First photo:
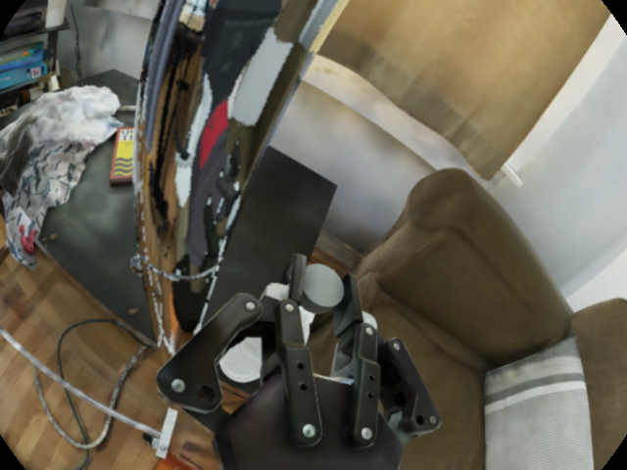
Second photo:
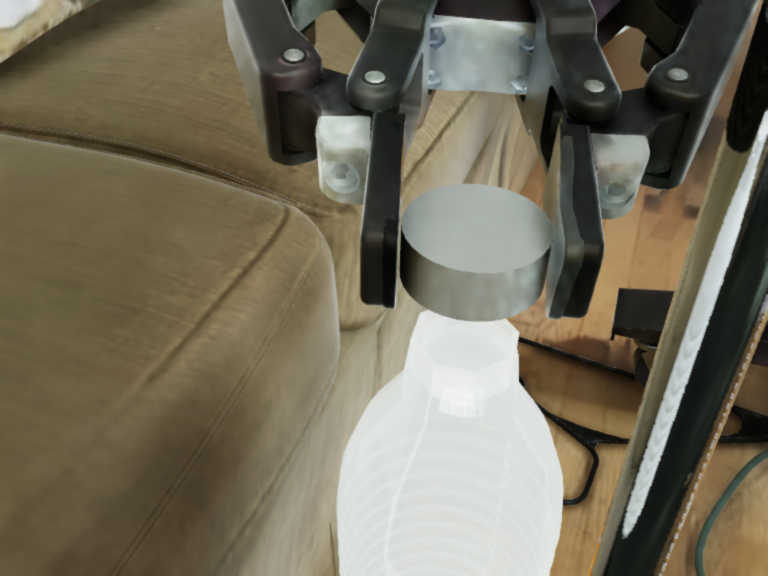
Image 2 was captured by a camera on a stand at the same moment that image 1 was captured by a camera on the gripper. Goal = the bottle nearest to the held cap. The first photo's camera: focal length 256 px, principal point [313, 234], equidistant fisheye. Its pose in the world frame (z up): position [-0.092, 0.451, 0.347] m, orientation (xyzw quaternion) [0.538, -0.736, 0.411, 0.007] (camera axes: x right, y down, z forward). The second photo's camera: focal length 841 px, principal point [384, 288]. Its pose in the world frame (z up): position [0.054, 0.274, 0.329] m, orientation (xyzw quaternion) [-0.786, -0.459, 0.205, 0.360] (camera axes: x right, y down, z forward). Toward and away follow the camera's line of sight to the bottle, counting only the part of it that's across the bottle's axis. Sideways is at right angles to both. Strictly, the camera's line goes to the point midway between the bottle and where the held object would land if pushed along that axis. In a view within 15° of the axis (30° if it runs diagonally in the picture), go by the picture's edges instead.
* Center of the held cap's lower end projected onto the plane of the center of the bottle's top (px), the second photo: [464, 345]
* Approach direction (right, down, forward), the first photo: [-0.45, 0.60, 0.66]
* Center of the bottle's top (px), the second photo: [465, 336]
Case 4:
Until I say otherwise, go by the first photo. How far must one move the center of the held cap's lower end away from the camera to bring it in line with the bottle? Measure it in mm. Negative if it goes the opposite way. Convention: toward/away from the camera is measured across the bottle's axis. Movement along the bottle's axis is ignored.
-2.6
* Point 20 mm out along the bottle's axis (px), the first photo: [313, 297]
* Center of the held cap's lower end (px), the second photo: [471, 273]
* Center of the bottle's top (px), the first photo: [300, 309]
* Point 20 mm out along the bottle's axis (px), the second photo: [471, 267]
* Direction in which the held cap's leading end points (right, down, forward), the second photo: [-0.02, 0.76, 0.64]
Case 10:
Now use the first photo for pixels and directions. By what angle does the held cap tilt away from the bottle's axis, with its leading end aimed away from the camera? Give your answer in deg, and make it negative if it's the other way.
1
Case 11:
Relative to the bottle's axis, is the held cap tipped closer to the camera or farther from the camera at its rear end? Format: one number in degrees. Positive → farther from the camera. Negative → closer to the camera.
-1
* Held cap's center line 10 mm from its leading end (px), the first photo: [321, 285]
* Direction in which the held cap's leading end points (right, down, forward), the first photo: [-0.44, 0.59, 0.68]
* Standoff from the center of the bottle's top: 21.0 mm
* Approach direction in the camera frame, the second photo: [-0.01, 0.75, 0.66]
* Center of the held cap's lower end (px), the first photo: [314, 292]
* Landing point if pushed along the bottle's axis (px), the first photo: [300, 305]
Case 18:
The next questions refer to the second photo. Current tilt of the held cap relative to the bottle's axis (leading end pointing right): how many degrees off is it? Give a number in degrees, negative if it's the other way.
0
